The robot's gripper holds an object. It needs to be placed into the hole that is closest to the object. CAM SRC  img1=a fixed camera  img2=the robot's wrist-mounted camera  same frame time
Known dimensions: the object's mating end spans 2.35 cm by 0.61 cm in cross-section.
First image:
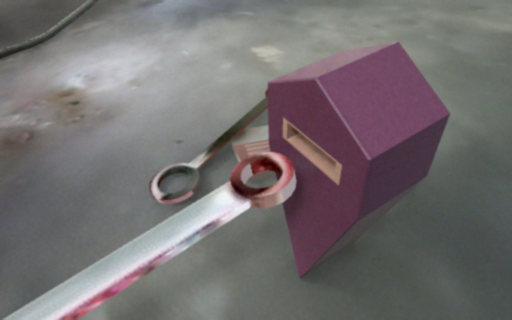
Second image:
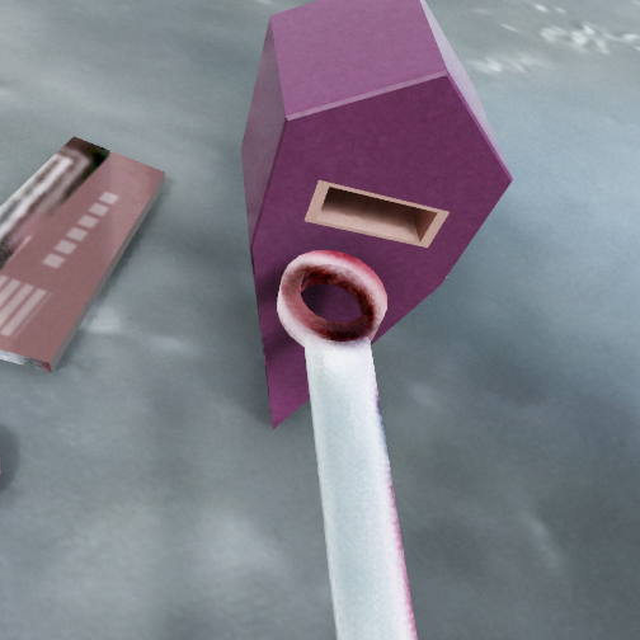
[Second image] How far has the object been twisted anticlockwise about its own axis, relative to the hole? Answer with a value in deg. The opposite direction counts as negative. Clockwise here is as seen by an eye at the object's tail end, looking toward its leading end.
8

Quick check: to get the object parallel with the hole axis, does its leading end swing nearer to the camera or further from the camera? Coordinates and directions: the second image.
Further

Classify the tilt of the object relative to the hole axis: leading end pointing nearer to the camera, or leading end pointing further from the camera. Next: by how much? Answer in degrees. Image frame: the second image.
5 deg nearer

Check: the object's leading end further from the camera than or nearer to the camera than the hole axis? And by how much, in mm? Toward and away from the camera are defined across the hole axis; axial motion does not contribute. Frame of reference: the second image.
5 mm further

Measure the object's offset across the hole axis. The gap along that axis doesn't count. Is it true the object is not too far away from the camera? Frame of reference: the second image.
No

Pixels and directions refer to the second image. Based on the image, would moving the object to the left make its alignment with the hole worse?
Yes

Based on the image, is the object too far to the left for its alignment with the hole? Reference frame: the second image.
Yes

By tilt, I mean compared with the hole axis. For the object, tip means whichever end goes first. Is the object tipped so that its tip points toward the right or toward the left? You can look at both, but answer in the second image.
Its tip points toward the right.

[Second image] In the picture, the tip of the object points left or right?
right
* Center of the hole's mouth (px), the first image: [309, 149]
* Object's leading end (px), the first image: [288, 163]
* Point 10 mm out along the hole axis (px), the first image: [286, 162]
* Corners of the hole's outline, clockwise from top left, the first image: [287, 122], [336, 162], [333, 179], [286, 139]
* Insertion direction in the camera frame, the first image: [0.82, -0.41, 0.39]
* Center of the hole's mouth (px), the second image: [377, 216]
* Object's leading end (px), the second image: [325, 260]
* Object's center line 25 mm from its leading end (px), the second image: [338, 353]
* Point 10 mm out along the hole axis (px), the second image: [385, 248]
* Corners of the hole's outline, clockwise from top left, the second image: [329, 186], [437, 212], [419, 242], [316, 220]
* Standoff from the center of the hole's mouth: 3 mm
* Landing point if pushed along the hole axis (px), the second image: [324, 252]
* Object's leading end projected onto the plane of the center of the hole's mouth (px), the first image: [293, 160]

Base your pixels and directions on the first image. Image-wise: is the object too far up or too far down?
Too far down

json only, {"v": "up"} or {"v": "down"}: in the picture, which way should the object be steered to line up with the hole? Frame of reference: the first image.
{"v": "up"}
